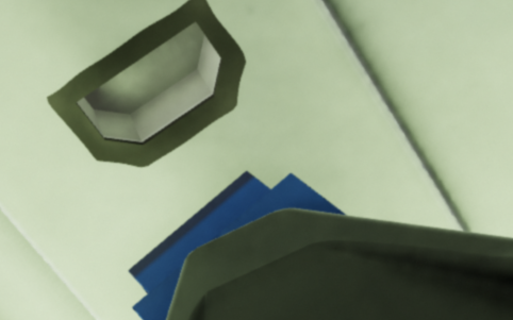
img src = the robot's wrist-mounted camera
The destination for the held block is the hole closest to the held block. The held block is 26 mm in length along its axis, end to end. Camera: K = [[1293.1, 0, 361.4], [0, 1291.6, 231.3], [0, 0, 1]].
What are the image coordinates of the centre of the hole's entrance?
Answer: [157, 91]
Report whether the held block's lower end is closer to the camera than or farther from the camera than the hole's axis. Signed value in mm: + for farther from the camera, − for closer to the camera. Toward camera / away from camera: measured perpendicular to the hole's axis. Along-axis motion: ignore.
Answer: +6
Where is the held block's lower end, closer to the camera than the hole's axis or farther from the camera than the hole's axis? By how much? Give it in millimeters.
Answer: 6 mm farther
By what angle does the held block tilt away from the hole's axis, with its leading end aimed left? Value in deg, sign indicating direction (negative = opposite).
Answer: +11
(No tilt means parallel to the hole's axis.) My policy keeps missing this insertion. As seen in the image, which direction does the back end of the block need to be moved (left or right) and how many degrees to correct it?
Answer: Left, 11 degrees
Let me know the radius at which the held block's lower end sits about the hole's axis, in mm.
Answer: 7
